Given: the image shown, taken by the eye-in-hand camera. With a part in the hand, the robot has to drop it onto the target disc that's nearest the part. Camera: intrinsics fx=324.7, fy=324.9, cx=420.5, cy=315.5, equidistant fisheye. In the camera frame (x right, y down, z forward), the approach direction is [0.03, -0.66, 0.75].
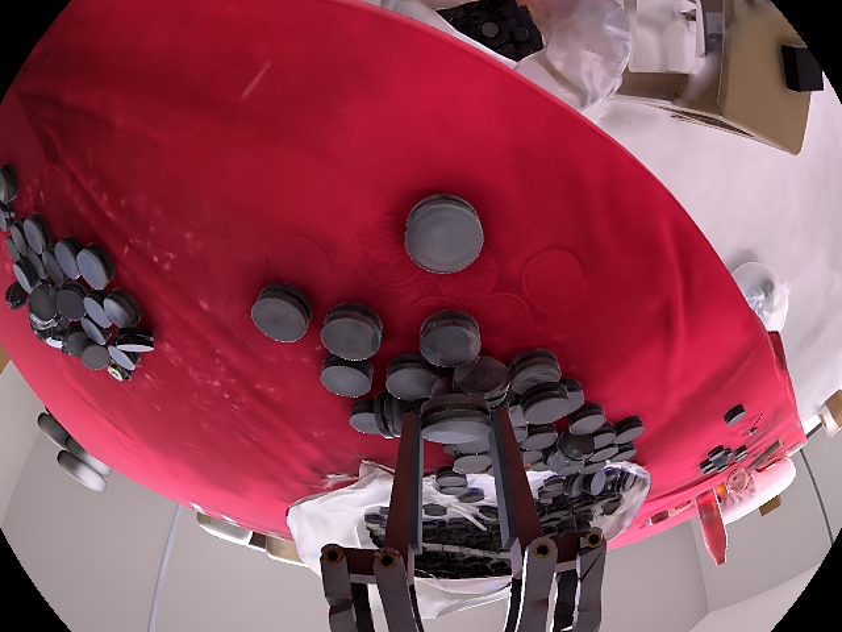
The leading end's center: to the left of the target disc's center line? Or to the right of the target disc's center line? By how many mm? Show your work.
Leading end at (454, 408), target disc at (450, 348)
Gap along the axis ≈ 35.3 mm
Pushed straight on, it lands at (452, 354)
Its miss has a component of 1.2 px to the right
Scale that way ≈ 1.83 px/mm
Offset = 1.2 / 1.83 = 0.7 mm
Final answer: right, 0.7 mm
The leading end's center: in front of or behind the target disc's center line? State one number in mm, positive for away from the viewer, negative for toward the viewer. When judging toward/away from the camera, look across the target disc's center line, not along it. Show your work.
Leading end at (454, 408), target disc at (450, 348)
Gap along the axis ≈ 35.3 mm
Pushed straight on, it lands at (452, 354)
Its miss has a component of 6.2 px away from the viewer
Scale that way ≈ 1.24 px/mm
Offset = 6.2 / 1.24 = 5.0 mm
Final answer: +5.0
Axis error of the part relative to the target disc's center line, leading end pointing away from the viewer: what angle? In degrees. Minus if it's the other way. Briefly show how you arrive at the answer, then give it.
If it were straight, the part would be seen about 58° from end-on
It's seen about 67° from end-on
Its rear end leans 67 - 58 = 9° away from the viewer, so its leading end points toward the viewer
Final answer: -9
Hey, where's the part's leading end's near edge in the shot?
(454, 393)
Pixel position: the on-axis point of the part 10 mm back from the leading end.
(455, 427)
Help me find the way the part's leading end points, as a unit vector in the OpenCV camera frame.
[0.00, -0.77, 0.64]
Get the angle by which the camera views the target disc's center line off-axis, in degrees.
47 degrees
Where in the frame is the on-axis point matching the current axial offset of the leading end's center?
(453, 402)
